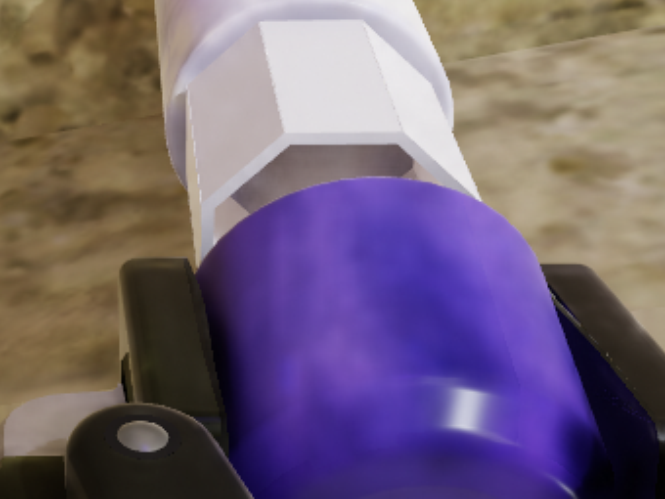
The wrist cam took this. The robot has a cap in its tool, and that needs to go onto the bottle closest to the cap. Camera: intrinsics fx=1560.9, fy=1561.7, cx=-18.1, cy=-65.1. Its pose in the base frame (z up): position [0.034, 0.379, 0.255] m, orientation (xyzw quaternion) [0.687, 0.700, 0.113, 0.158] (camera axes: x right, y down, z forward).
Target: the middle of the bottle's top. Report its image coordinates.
(340, 251)
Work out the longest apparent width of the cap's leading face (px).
357
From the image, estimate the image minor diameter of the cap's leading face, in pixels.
249
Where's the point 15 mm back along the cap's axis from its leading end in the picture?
(386, 419)
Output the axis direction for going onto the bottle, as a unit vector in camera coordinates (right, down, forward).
[0.07, -0.37, 0.92]
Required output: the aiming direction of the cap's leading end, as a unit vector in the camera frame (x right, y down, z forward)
[0.03, -0.53, 0.85]
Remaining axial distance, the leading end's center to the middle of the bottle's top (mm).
7 mm
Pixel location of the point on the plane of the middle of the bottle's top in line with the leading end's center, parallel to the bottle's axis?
(348, 263)
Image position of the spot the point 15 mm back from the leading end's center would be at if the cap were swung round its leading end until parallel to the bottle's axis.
(383, 397)
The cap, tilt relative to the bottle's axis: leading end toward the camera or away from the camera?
Toward
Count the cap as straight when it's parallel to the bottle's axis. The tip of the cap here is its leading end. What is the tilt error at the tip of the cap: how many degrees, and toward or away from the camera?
10° toward the camera
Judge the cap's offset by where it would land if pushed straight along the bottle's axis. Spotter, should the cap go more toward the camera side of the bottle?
Yes
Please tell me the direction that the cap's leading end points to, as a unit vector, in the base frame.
[-0.18, -0.04, -0.98]
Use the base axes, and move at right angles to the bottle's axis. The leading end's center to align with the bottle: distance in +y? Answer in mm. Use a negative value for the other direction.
-1
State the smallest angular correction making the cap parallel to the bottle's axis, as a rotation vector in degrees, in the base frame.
[2, -10, 0]
